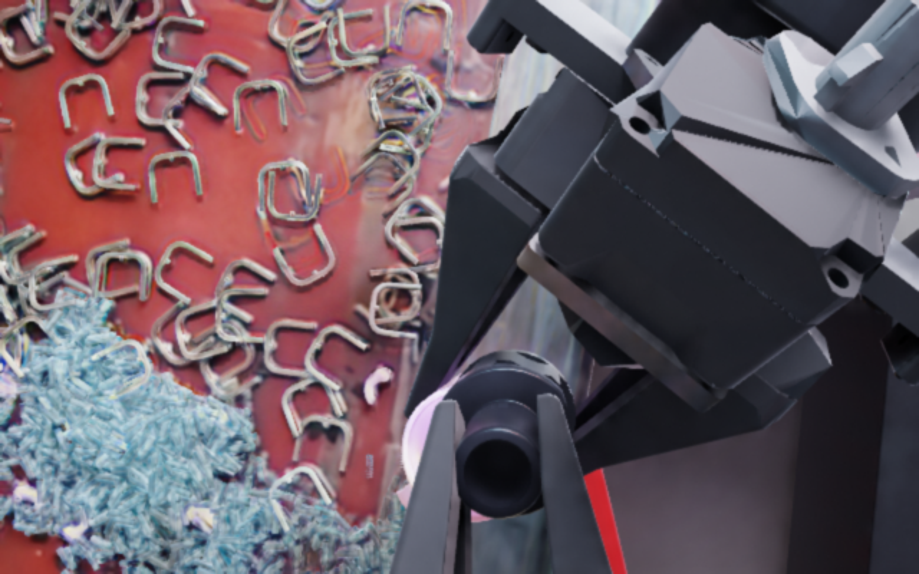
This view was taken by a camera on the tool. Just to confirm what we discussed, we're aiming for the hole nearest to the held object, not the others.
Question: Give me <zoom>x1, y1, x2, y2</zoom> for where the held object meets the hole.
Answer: <zoom>280, 164, 690, 574</zoom>
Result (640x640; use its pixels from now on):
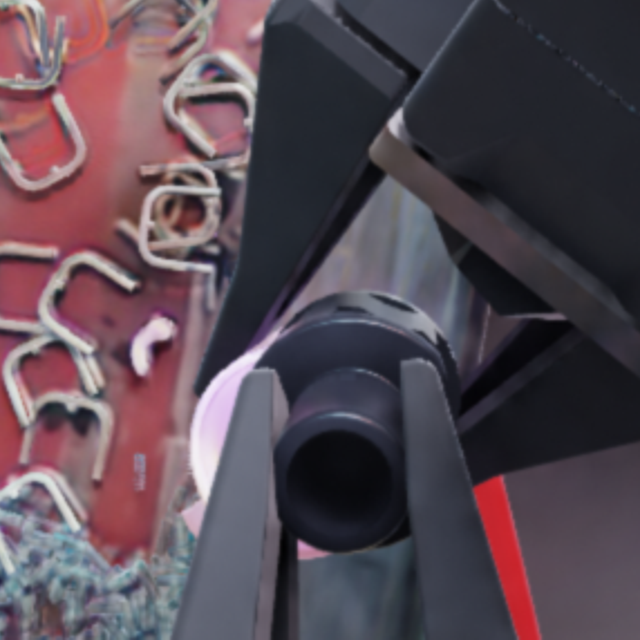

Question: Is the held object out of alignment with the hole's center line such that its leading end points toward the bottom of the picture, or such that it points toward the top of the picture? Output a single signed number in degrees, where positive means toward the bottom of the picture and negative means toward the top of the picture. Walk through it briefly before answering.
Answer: Leading end at [361, 386]
50 mm back along its center line: [340, 476]
If it were straight, that would be at [339, 449]
The difference has a component of 26.5 px toward the bottom of the picture
At about 10.06 px/mm, that's 26.5 / 10.06 = 2.6 mm
Its tail end leans asin(2.6 / 50) = 3° that way, so its leading end points toward the top of the picture
So: -3

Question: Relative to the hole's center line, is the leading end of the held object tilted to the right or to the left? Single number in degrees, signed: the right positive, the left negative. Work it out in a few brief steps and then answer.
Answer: Leading end at [361, 386]
50 mm back along its center line: [340, 476]
If it were straight, that would be at [339, 449]
The difference has a component of 1.6 px to the right
At about 10.0 px/mm, that's 1.6 / 10.0 = 0.2 mm
Its tail end leans asin(0.2 / 50) = 0° that way
So: 0

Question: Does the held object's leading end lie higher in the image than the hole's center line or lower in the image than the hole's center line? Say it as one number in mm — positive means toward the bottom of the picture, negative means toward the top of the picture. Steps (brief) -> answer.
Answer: Leading end at [361, 386], hole at [294, 451]
Gap along the axis ≈ 3.7 mm
Pushed straight in, it lands at [362, 383]
Its miss has a component of 69.4 px toward the top of the picture
Scale that way ≈ 7.01 px/mm
Offset = 69.4 / 7.01 = 9.9 mm
So: -9.9

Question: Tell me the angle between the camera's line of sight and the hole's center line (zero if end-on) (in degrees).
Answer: 12°

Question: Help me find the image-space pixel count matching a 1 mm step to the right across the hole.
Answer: 6.9

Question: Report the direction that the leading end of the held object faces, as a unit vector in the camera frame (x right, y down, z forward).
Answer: [0.11, -0.02, 0.99]

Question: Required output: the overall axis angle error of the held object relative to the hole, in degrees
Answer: 3°

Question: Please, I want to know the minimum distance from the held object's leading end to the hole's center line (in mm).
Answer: 13.8 mm
